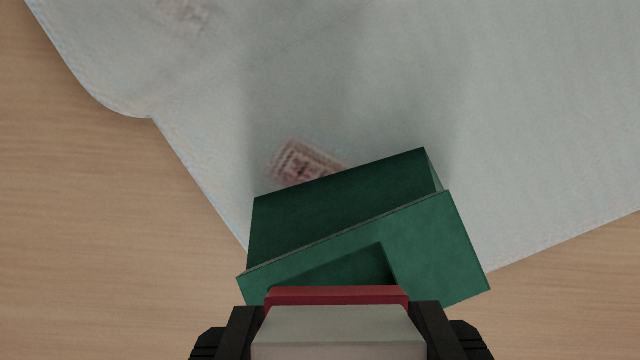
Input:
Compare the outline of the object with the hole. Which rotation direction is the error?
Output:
Clockwise
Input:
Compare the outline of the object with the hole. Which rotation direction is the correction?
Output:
Counterclockwise
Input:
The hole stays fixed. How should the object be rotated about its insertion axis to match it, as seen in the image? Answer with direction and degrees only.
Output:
counterclockwise 22 degrees
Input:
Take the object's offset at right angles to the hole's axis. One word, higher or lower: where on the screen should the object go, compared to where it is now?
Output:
higher
